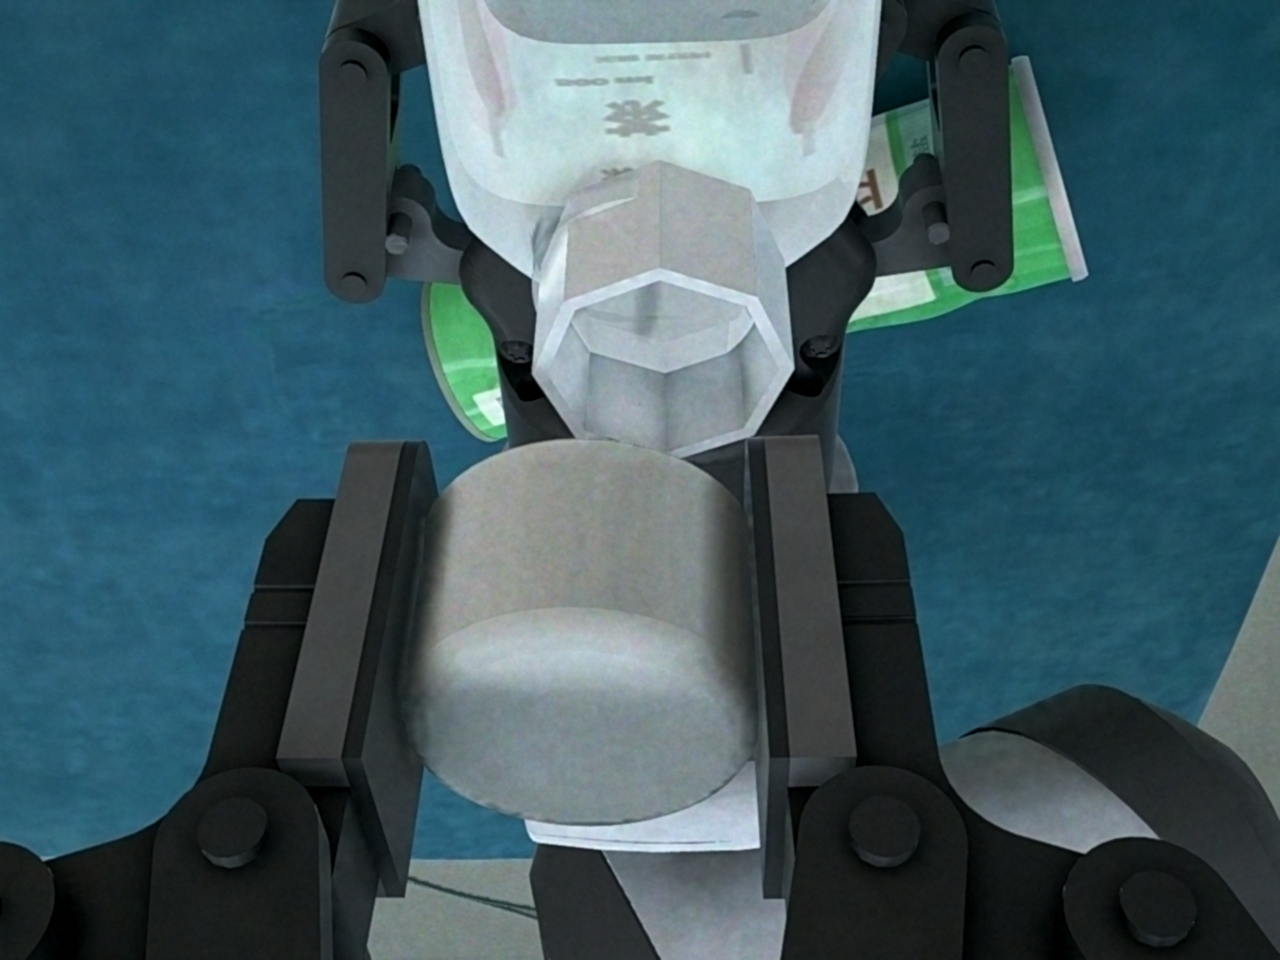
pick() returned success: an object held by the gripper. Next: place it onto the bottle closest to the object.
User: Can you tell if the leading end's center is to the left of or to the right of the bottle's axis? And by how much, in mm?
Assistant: left, 6.7 mm
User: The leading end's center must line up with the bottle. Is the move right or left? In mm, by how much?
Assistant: right, 6.7 mm
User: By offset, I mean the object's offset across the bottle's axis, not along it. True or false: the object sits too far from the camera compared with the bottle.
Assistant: True
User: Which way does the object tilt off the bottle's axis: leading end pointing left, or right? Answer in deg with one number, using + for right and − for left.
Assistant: 0
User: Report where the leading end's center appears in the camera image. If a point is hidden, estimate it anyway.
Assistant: (590, 555)
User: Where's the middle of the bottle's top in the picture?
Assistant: (662, 372)
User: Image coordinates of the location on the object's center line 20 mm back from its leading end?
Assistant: (580, 729)
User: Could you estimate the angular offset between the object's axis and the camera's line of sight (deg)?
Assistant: 50°
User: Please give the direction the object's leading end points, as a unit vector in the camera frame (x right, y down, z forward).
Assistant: [0.02, -0.73, 0.69]
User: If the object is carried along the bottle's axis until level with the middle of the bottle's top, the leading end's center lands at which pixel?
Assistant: (596, 422)
